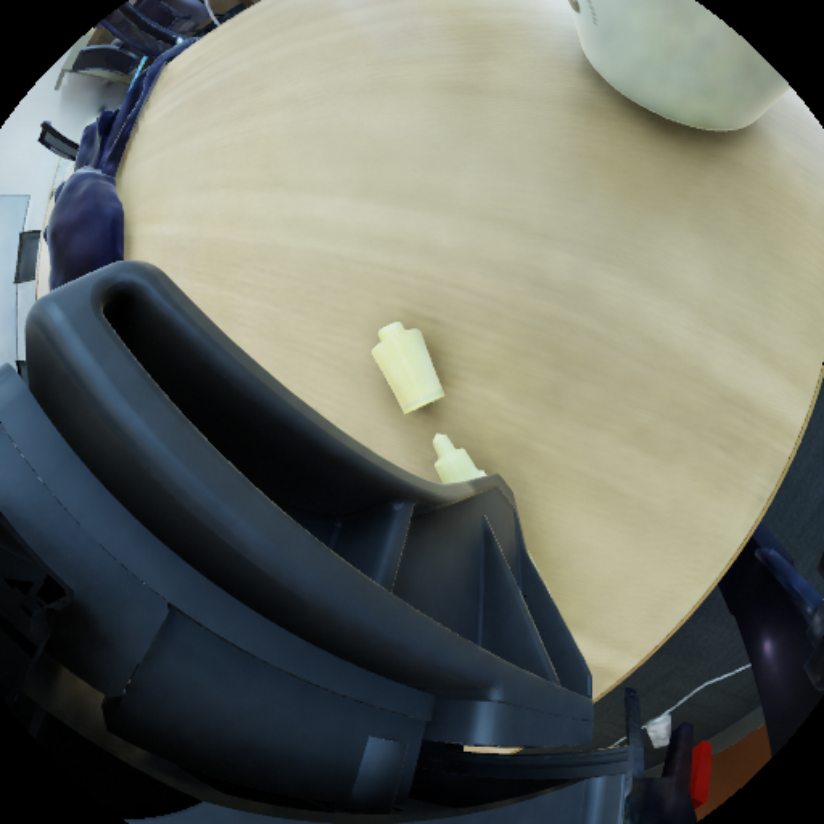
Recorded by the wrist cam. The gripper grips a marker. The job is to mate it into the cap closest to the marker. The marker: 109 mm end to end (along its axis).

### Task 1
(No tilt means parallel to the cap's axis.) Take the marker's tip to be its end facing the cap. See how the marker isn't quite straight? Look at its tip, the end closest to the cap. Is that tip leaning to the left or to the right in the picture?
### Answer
Left

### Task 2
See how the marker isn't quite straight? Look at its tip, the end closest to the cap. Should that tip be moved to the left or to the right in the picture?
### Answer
Right

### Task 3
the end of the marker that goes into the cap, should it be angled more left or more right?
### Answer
right
